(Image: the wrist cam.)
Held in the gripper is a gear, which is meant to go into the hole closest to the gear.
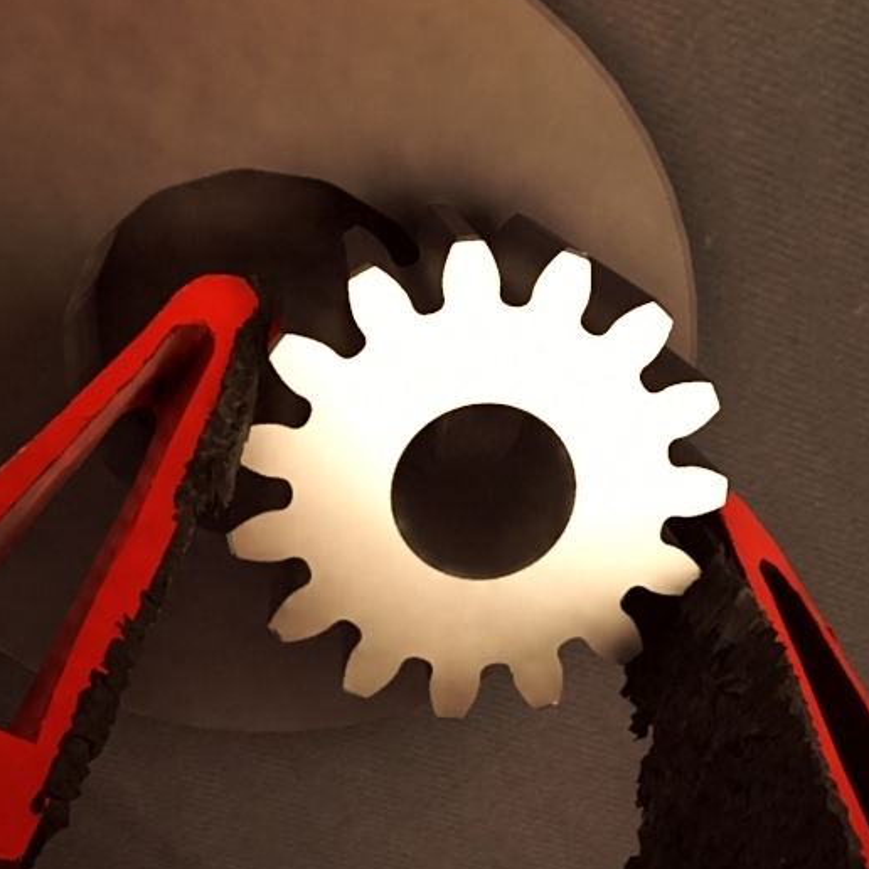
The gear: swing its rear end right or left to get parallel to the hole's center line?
Left
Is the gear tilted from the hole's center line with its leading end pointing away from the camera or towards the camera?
Away
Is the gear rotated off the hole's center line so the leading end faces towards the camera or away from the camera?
Away
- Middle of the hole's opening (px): [264, 366]
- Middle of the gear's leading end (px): [451, 410]
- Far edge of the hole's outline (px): [252, 541]
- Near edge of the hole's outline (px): [278, 169]
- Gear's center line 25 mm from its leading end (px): [484, 491]
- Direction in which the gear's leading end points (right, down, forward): [-0.14, -0.26, 0.96]
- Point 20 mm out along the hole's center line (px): [242, 434]
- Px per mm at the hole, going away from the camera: 8.4
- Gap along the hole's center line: 12.6 mm
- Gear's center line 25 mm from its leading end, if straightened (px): [464, 518]
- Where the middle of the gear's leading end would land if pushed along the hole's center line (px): [446, 370]
